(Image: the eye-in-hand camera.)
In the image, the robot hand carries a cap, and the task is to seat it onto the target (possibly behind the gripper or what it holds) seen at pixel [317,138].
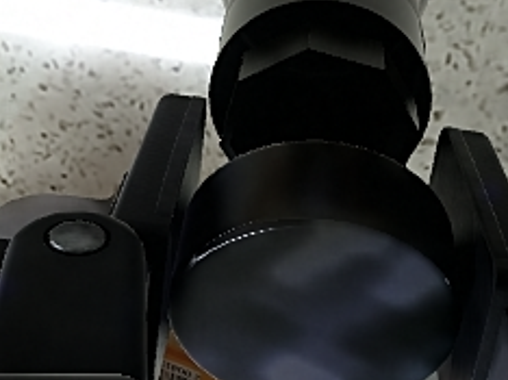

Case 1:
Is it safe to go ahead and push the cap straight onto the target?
Not yet. Tilt the cap's back end 9° toward the camera, pivoting on its leading end. Shift the cap 4 mm toward the camera. Then slide it straight on.

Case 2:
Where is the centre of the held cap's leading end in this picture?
(316, 238)

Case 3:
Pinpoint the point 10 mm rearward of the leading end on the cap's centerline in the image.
(313, 306)

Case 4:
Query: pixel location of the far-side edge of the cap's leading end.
(312, 325)

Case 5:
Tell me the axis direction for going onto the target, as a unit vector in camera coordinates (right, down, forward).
[0.07, -0.42, 0.91]

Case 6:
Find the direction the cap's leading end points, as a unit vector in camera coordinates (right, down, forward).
[0.07, -0.55, 0.83]

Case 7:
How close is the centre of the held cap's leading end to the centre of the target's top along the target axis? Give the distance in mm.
16 mm

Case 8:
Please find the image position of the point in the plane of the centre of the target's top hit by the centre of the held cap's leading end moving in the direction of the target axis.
(318, 165)

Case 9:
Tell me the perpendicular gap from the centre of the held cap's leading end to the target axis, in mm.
4
